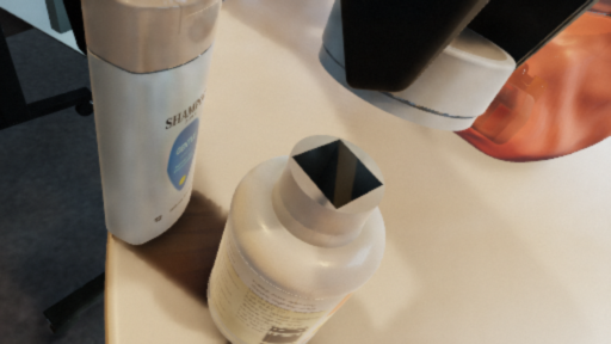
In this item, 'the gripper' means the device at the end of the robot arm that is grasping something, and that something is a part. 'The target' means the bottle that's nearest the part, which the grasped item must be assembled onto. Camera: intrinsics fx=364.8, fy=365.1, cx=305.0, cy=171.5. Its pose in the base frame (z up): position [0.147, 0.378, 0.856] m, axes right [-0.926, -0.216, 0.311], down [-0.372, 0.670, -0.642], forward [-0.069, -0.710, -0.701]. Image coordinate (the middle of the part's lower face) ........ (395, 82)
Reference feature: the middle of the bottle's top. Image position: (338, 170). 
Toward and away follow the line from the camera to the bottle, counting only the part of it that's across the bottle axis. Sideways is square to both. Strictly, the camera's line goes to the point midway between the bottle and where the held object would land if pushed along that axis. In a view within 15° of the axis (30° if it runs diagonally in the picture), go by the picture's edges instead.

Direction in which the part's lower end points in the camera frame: [-0.33, 0.76, 0.57]
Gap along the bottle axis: 34.8 mm
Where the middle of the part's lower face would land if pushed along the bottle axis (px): (339, 177)
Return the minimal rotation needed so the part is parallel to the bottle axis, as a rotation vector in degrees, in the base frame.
[-10, -1, 0]
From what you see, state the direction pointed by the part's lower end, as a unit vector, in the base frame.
[-0.02, 0.17, -0.98]
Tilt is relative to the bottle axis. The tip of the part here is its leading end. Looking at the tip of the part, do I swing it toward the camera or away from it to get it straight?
Away
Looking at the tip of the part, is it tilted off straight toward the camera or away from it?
Toward
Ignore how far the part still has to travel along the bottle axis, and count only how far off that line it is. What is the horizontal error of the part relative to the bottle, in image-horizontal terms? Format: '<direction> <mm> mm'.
right 1.3 mm
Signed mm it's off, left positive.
-1.3 mm
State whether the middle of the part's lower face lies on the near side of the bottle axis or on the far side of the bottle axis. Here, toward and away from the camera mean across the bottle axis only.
Near side
